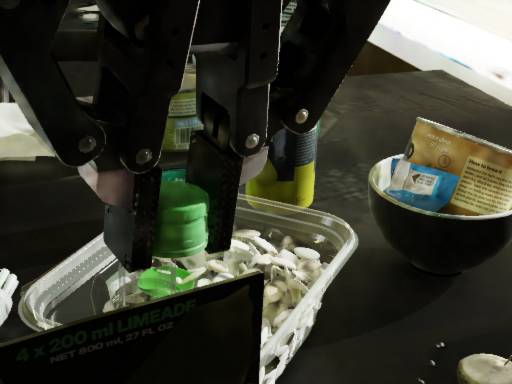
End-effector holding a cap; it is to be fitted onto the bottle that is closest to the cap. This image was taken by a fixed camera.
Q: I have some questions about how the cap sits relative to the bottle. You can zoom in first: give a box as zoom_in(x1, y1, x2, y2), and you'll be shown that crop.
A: zoom_in(70, 170, 250, 350)
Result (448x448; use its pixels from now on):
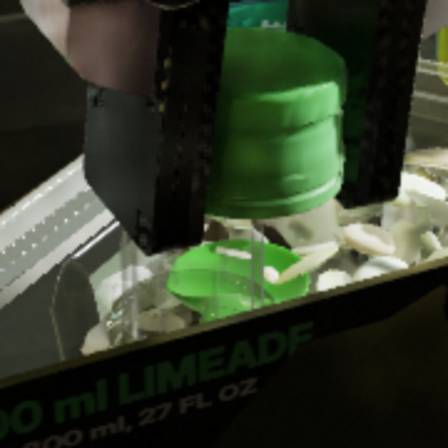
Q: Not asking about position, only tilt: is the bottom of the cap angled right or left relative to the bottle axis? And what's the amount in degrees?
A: left, 2°
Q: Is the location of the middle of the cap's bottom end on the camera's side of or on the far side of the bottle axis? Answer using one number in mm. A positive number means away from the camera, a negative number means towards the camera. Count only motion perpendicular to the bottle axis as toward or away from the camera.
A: -2.7
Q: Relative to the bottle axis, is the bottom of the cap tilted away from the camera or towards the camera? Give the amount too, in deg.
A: towards, 3°
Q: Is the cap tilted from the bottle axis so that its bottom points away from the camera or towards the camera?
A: towards
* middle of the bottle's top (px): [192, 232]
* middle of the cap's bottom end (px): [248, 180]
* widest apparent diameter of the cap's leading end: 188 px
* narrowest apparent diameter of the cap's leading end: 78 px
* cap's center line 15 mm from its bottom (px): [250, 76]
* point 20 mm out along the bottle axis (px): [190, 100]
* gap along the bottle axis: 9.4 mm
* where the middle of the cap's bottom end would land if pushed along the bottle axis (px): [248, 240]
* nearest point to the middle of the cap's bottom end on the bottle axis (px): [191, 171]
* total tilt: 4°
